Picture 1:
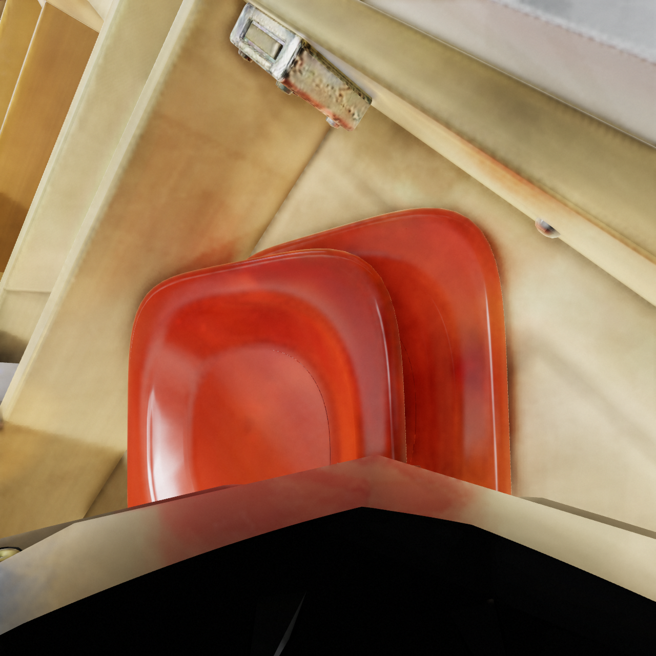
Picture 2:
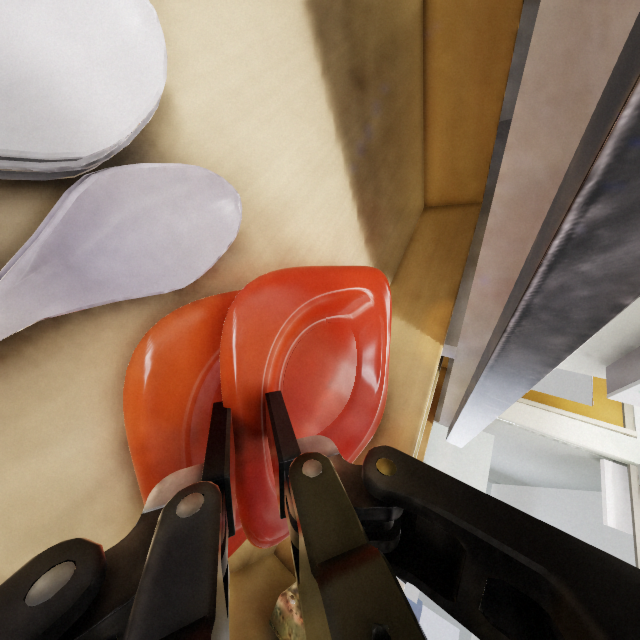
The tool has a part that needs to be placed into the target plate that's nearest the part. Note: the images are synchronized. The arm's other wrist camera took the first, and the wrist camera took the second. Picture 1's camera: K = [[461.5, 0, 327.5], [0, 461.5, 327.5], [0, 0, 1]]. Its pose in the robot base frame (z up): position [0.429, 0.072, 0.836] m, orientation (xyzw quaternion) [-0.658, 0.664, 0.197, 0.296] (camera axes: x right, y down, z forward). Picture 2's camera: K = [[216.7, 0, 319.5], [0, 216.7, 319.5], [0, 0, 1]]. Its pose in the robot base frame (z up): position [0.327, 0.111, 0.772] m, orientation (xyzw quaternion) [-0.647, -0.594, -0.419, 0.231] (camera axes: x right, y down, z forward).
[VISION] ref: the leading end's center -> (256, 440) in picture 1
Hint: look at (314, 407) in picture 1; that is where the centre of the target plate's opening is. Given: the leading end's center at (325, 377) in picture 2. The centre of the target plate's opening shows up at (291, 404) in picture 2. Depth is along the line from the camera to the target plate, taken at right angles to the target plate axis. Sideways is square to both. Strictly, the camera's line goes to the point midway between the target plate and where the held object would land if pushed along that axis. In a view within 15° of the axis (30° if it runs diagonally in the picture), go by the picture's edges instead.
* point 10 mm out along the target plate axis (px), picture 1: (297, 407)
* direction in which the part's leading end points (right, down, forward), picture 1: [0.57, 0.05, 0.82]
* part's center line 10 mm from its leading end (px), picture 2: (337, 381)
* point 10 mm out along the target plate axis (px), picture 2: (303, 410)
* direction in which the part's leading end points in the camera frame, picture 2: [-0.76, -0.13, 0.64]
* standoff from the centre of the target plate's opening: 11.9 mm
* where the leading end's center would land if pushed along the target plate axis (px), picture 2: (312, 371)
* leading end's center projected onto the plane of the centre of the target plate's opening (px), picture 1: (276, 438)
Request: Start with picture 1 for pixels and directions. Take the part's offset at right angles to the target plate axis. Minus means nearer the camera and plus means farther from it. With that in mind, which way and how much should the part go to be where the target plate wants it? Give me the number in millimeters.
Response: -23.2 mm
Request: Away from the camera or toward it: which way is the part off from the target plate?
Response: away
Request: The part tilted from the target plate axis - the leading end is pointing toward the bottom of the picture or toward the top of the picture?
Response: up
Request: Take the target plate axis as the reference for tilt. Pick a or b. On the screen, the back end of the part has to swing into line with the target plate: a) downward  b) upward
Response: b
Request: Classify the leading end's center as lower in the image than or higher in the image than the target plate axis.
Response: lower
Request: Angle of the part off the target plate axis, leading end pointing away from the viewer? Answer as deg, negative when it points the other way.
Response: 5
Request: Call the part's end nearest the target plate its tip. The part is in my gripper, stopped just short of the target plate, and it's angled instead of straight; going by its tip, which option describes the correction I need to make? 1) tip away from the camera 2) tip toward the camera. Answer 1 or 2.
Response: 2
